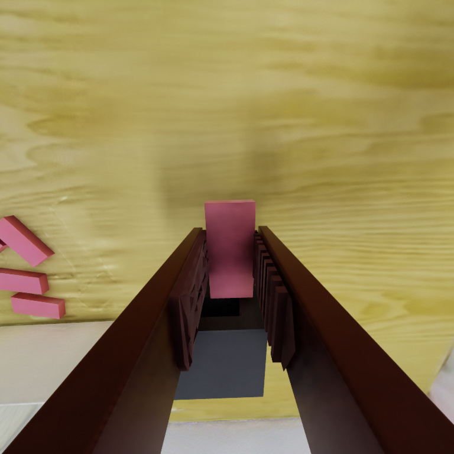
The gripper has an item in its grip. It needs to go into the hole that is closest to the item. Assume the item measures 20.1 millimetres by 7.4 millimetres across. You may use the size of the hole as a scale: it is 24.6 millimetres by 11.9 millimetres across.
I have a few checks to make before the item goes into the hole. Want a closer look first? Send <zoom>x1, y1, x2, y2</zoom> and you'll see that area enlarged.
<zoom>120, 160, 290, 330</zoom>
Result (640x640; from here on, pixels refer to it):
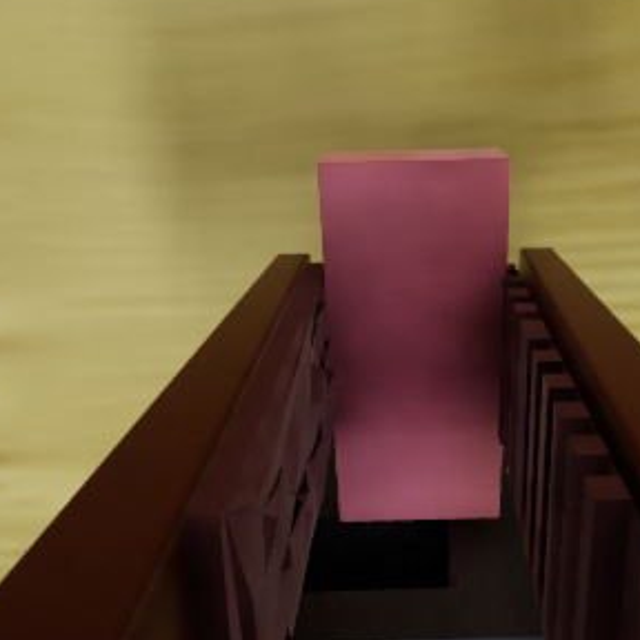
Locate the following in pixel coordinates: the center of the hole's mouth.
(353, 550)
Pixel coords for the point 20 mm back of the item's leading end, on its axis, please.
(416, 363)
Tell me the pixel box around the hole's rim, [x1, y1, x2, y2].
[241, 513, 458, 594]
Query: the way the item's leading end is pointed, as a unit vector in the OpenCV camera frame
[0.02, 0.95, 0.31]
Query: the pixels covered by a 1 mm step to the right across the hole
8.2
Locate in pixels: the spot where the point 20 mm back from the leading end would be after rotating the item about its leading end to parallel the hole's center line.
(416, 363)
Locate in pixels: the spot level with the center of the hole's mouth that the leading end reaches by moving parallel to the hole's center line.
(418, 513)
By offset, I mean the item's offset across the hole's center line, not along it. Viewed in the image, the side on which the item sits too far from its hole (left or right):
Right
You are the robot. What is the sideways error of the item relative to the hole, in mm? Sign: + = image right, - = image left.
+8.5 mm
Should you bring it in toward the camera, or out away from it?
In toward the camera
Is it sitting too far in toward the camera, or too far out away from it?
Too far out away from it
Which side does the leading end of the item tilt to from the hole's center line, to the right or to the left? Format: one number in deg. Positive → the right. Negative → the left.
0
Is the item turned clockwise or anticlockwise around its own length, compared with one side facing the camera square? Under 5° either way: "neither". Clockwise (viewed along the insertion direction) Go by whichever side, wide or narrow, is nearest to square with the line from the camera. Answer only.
neither
